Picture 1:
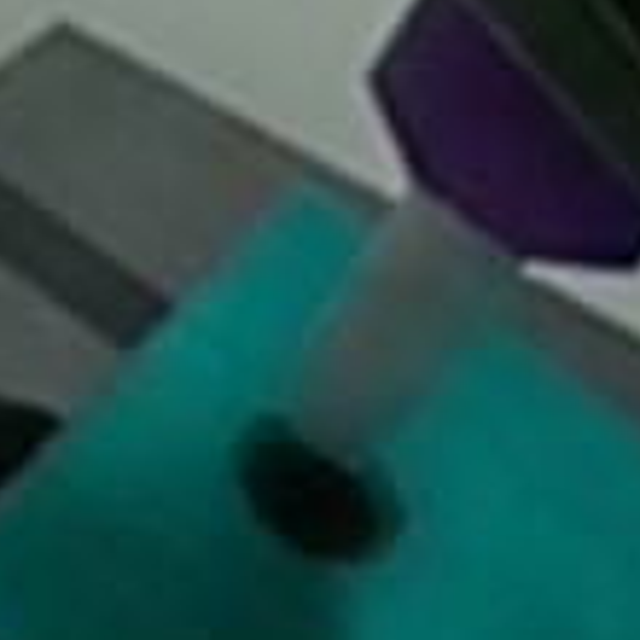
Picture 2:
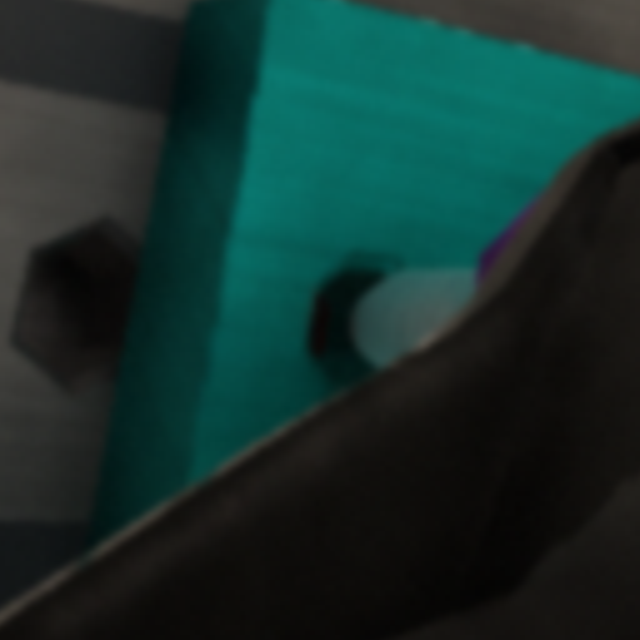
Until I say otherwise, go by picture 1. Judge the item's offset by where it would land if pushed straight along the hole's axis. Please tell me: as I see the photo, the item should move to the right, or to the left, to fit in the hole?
To the right

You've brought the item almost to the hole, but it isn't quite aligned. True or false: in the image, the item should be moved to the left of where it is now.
False
